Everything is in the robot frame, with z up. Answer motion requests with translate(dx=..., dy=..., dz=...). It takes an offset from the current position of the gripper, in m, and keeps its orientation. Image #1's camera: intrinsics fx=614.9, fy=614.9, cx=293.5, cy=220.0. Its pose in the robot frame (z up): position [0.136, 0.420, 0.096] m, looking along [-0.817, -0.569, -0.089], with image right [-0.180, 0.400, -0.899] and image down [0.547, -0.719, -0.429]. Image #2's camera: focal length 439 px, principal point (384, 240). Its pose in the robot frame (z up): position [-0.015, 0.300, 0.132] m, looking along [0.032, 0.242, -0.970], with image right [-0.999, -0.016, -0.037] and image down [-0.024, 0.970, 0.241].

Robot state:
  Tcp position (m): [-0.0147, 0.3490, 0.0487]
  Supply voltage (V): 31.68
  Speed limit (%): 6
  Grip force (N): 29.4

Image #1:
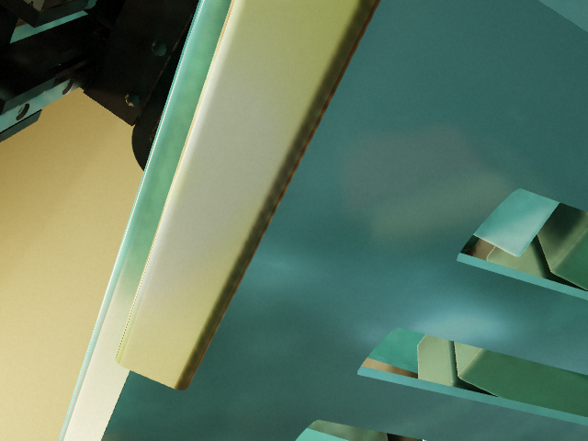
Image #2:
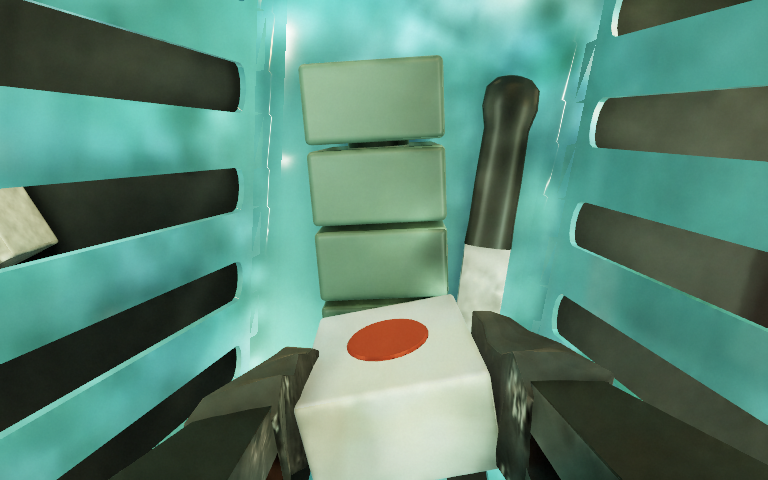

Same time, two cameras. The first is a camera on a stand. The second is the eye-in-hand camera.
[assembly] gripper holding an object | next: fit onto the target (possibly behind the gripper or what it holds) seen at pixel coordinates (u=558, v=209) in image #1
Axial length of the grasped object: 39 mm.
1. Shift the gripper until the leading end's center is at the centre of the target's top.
translate(dx=0.0019, dy=0.0030, dz=-0.0067)
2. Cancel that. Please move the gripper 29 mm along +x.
translate(dx=0.0290, dy=0.0000, dz=0.0000)
